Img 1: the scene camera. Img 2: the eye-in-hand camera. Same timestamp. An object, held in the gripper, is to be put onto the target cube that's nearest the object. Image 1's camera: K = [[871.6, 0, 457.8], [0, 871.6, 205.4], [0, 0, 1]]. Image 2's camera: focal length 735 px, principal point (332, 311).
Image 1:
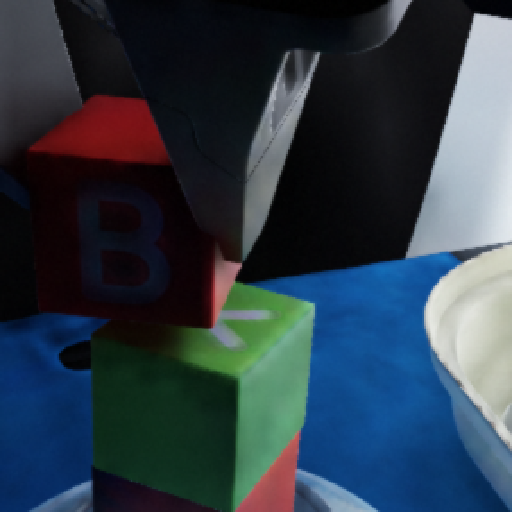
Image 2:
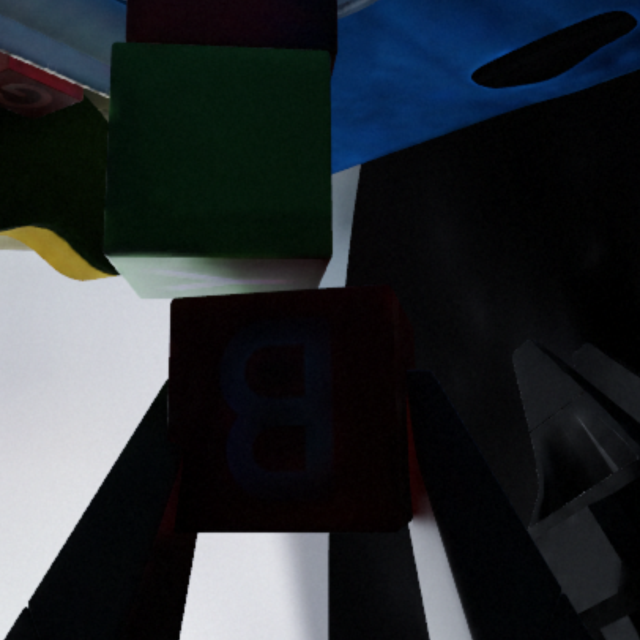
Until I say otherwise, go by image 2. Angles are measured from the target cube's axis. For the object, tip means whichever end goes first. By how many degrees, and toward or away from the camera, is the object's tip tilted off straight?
2 degrees, away from the camera.

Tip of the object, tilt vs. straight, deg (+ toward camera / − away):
-2°

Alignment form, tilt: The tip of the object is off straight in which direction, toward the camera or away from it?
The tip is off straight by 2° away from the camera.

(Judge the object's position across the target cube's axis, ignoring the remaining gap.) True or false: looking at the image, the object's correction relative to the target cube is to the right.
False

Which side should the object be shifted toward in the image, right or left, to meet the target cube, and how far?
Left, 12 mm

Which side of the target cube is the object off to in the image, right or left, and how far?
Right, 12 mm
